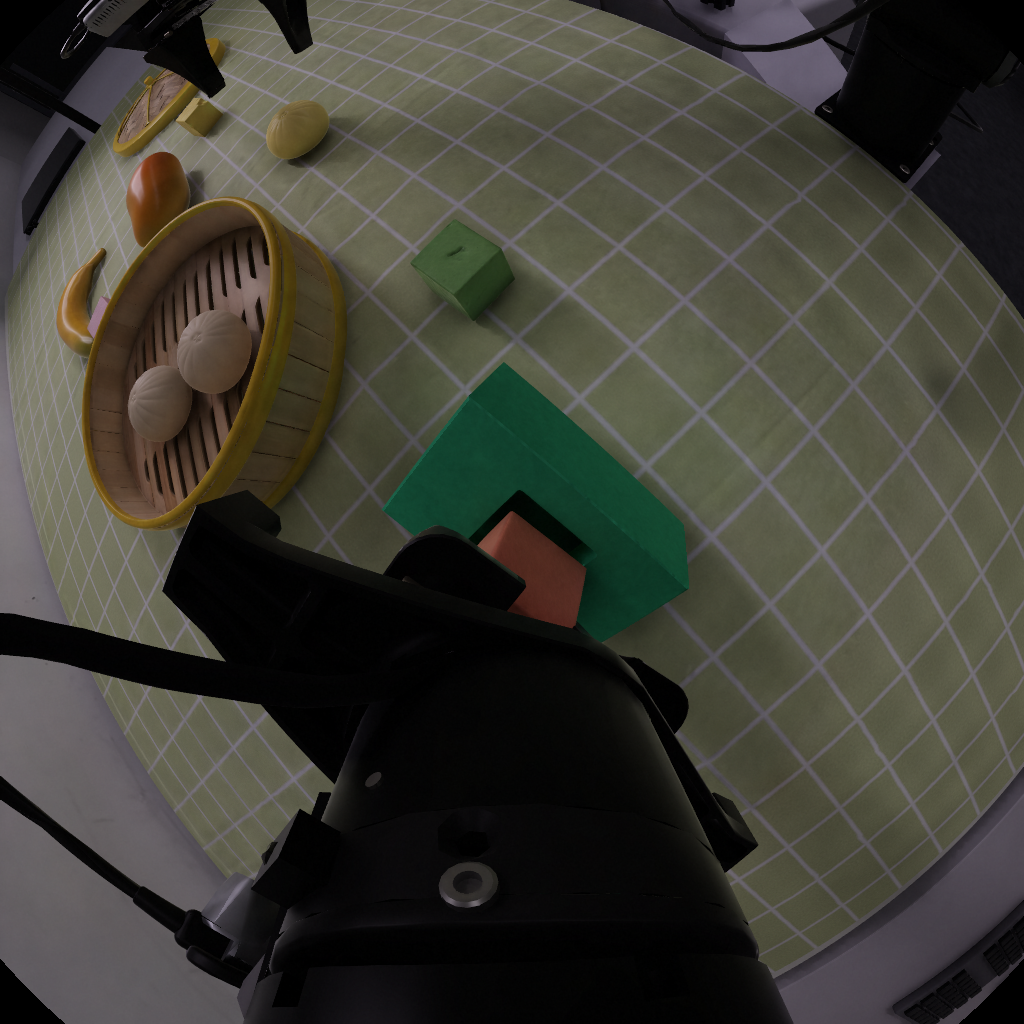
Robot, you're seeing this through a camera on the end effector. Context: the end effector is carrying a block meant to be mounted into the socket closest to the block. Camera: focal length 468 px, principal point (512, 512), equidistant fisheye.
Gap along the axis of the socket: 1.1 mm
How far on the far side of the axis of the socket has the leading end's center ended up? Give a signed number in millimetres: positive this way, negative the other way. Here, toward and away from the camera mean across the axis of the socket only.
+6.8
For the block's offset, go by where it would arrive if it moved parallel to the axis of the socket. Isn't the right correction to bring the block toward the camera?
Yes
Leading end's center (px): (520, 567)
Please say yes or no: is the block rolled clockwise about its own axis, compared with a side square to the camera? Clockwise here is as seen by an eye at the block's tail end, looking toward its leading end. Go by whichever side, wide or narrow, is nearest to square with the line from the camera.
Yes
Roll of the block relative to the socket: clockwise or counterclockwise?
Counterclockwise
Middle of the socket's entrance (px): (526, 551)
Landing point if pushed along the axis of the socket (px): (521, 565)
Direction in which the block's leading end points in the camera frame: [0.25, -0.53, 0.81]
